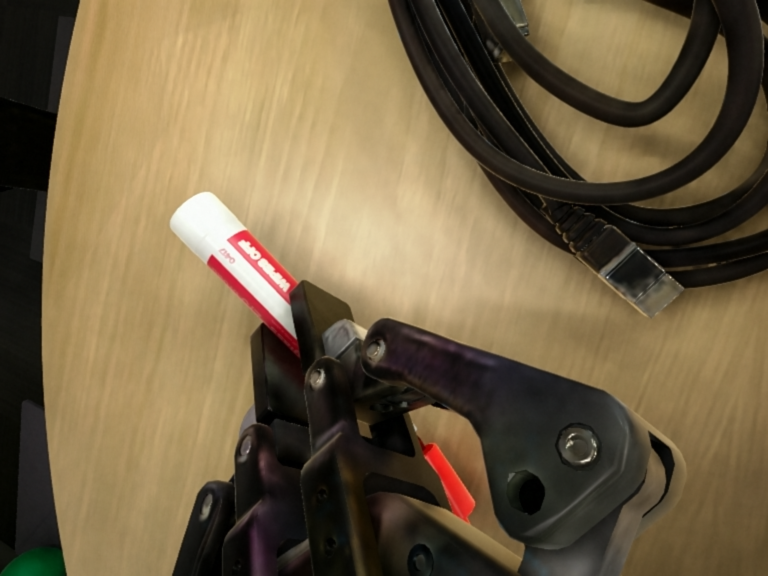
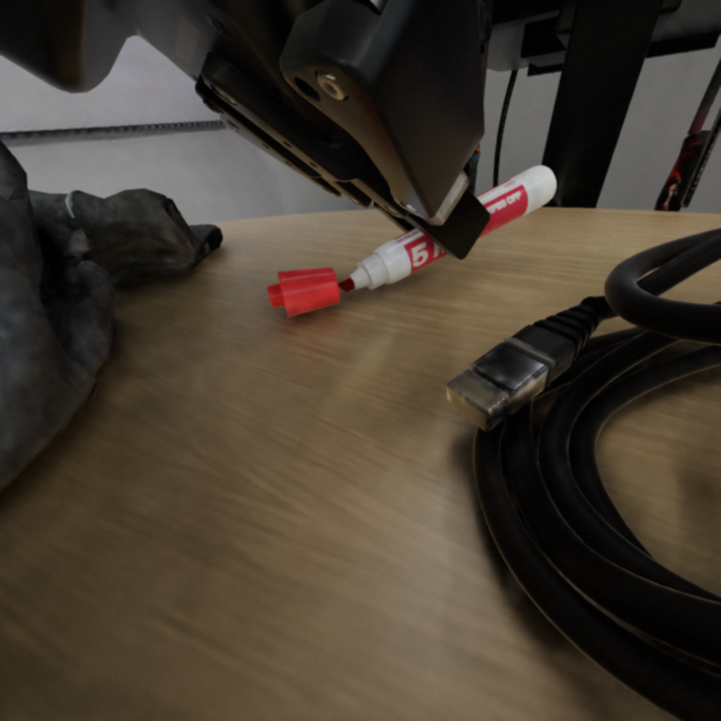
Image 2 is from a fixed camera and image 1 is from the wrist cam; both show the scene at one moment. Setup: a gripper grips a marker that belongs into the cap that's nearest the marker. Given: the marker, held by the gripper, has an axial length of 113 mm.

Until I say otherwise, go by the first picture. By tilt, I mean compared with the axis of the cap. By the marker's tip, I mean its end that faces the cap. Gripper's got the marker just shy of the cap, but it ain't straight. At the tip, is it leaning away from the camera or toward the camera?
Away

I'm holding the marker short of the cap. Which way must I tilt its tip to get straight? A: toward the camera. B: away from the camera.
A

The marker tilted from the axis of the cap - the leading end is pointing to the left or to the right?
Right

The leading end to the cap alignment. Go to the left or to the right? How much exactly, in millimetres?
Left, 3.1 mm

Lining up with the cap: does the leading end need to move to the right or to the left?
Left

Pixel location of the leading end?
[423, 449]

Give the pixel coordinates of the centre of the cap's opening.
[416, 455]

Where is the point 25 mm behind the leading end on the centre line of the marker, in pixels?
[372, 397]

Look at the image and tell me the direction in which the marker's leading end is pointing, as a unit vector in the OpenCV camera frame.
[0.70, 0.72, 0.03]

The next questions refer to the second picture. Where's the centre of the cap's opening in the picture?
[335, 285]

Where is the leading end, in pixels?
[338, 288]

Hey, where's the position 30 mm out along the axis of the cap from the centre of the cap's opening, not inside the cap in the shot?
[400, 273]

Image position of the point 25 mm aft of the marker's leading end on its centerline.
[388, 262]

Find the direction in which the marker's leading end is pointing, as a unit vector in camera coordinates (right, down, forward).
[-0.85, 0.49, -0.17]

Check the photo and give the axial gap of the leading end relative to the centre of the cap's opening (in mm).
0.8 mm

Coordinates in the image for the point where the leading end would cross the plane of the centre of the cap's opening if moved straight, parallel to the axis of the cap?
[337, 288]

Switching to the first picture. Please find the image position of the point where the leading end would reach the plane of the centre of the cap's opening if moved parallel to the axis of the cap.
[424, 451]

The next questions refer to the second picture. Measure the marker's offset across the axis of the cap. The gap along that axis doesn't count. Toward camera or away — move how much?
3.1 mm away from the camera.

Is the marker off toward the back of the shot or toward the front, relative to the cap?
Toward the front

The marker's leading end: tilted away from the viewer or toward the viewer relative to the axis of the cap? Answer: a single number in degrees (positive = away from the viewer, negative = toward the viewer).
-3.5

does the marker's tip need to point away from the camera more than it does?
yes

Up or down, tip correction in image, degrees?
Up 15.6°

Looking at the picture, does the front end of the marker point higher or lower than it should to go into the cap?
lower
